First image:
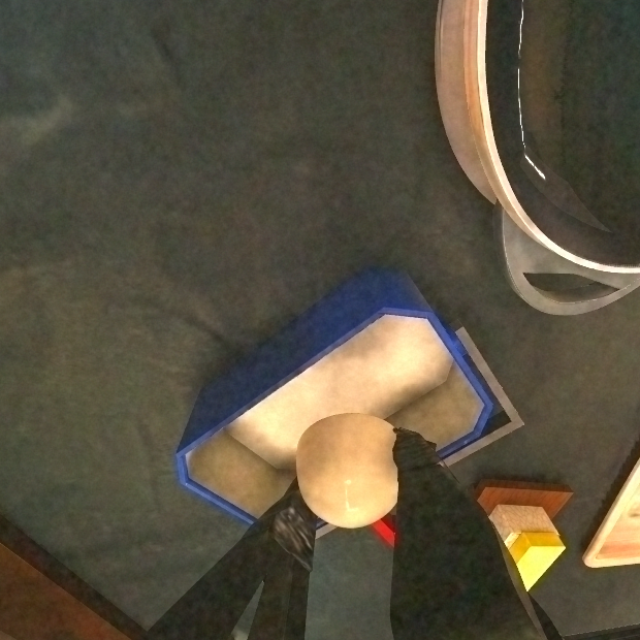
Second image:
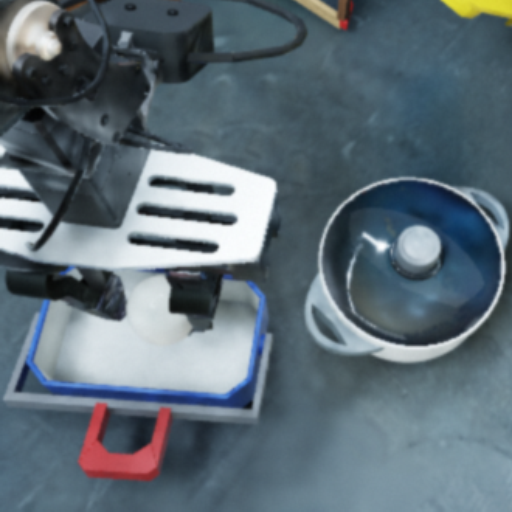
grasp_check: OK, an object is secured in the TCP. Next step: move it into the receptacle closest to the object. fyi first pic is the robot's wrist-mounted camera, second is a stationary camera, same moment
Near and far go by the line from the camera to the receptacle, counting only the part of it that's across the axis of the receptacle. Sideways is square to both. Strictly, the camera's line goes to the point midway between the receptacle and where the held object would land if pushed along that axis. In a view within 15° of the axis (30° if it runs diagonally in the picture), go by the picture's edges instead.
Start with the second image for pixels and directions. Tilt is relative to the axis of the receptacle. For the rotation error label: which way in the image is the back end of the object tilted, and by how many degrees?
Left, 6°
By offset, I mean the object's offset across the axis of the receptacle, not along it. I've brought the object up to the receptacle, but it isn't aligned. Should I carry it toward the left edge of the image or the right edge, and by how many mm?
The left edge, 11.2 mm
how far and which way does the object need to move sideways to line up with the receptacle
11.2 mm left
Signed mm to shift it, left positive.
11.2 mm
